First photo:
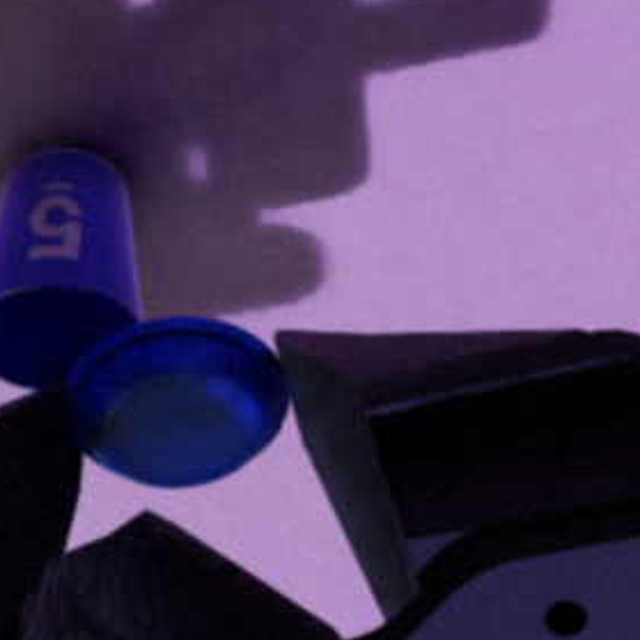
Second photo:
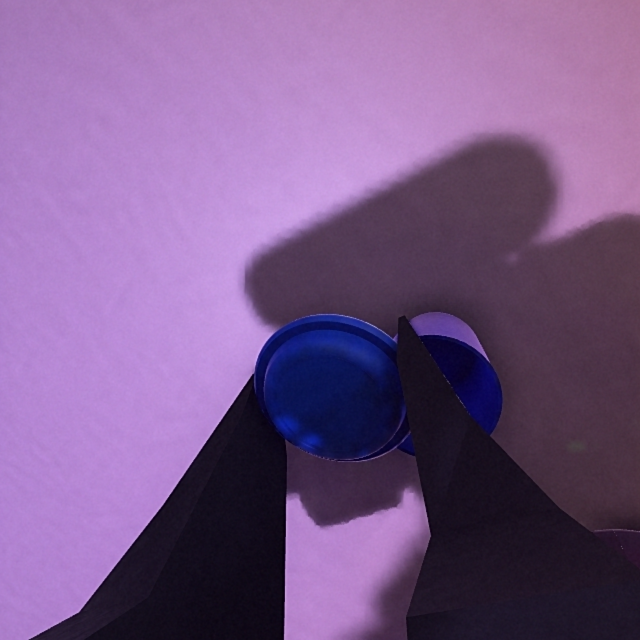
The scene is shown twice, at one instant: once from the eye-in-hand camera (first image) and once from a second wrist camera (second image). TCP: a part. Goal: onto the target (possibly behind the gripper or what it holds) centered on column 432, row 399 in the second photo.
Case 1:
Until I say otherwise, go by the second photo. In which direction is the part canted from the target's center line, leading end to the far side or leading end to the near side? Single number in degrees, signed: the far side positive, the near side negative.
-11

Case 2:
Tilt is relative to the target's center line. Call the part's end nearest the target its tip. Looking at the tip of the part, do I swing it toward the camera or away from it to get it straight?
Away
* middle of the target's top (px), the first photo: (55, 342)
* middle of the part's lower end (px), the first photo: (175, 397)
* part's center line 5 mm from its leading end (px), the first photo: (178, 420)
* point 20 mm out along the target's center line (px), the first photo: (47, 451)
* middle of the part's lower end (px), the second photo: (336, 388)
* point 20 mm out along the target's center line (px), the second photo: (429, 438)
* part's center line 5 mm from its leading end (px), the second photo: (331, 400)
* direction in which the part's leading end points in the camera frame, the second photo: [0.24, -0.43, 0.87]
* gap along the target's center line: 6.1 mm
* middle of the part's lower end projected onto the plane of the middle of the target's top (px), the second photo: (341, 379)
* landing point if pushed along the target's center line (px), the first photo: (174, 366)
